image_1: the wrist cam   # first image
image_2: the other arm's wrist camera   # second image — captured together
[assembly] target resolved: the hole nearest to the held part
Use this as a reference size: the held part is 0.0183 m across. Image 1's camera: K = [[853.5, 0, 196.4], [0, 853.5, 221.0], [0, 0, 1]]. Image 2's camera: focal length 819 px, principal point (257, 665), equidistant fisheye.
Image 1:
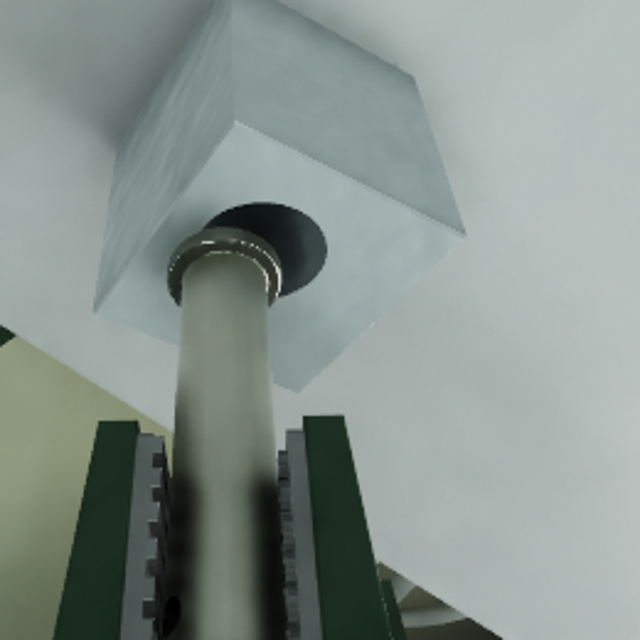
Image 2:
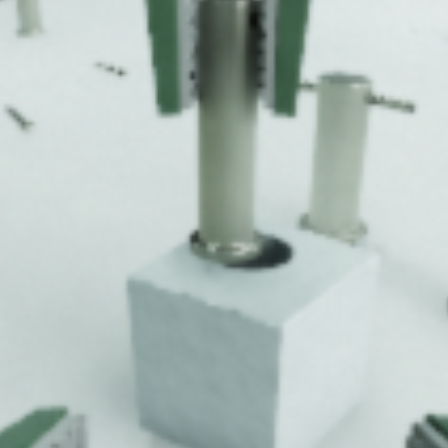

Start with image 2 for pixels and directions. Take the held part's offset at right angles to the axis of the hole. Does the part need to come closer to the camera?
No.
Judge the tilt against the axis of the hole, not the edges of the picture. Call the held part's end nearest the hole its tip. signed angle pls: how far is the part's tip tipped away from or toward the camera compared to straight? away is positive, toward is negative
-3°
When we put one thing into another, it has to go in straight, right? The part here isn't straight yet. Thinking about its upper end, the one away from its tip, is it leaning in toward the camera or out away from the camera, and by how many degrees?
Out away from the camera, 3 degrees.
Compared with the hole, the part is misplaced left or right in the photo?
Left
